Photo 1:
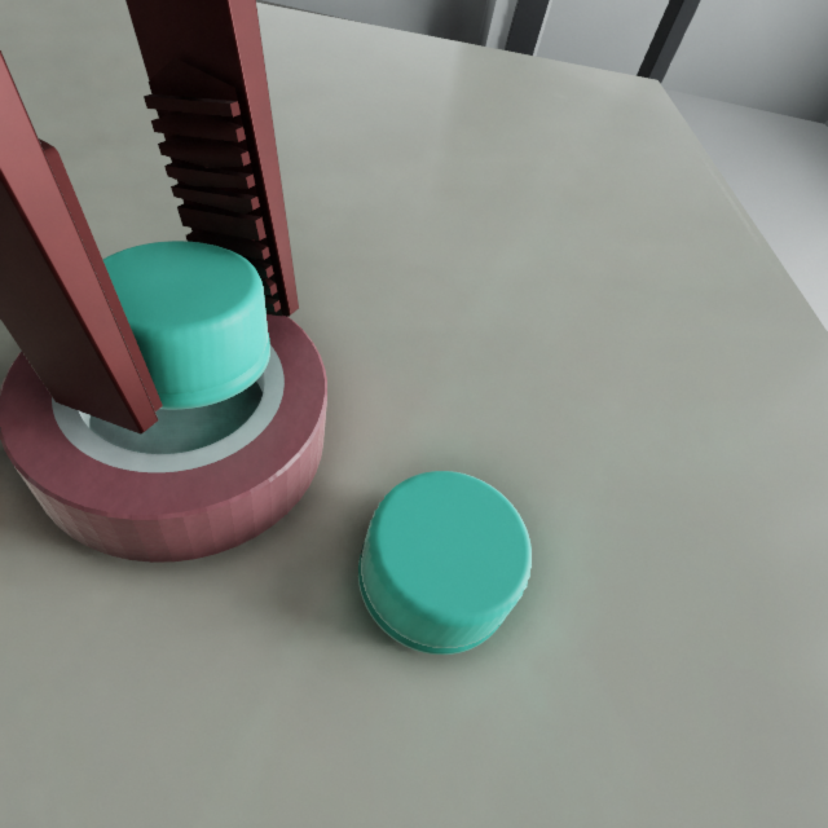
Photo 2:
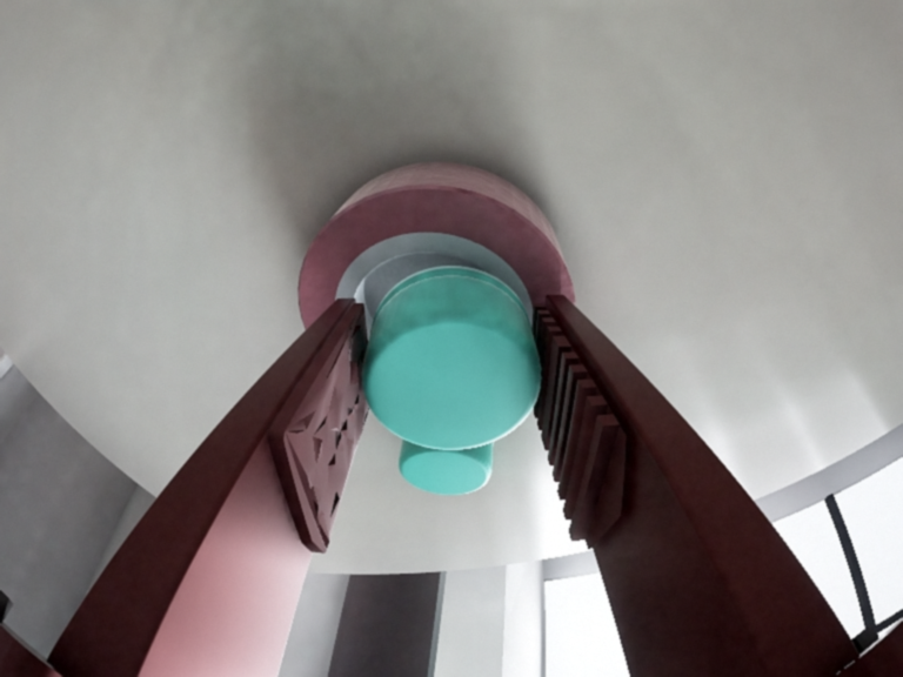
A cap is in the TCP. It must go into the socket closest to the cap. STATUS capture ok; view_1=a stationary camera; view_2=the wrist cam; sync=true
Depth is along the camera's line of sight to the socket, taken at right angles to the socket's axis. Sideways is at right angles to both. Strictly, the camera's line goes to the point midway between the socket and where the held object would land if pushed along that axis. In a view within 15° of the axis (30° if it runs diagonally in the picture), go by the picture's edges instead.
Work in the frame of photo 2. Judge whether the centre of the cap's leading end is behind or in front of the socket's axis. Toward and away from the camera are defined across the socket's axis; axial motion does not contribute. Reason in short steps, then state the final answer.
Photo 2: leading end at x=451, y=339, socket at x=431, y=325
Photo 1: leading end at x=186, y=353, socket at x=174, y=381
Let g be the gap along the axis, d the offset away from photo 2's camera, and s the offset to the right in photo 2
s ≈ 4.6 mm
In photo 2 it looks 2.0 mm out along the axis: 0.62 g + 0.79 d - 0.03 s = 2.0
In photo 1 it looks 5.1 mm out along the axis: 0.67 g - 0.64 d + 0.37 s = 5.1
Solving: g = 4.4 mm, d = -0.7 mm
=> in front
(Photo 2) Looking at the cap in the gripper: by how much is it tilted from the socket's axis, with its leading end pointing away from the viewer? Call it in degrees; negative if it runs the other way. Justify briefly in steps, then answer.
If it were straight, the cap would be seen about 40° from end-on
It's seen about 33° from end-on
Its tail end leans 40 - 33 = 7° toward the viewer, so its leading end points away from the viewer
=> 7
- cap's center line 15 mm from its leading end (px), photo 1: x=174, y=290
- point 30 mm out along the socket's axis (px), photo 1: x=146, y=262
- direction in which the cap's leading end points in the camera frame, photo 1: [-0.12, 0.71, 0.69]
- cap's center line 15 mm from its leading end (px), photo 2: x=451, y=385
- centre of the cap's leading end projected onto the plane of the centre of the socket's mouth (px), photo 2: x=452, y=326
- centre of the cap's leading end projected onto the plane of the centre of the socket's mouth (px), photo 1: x=189, y=367
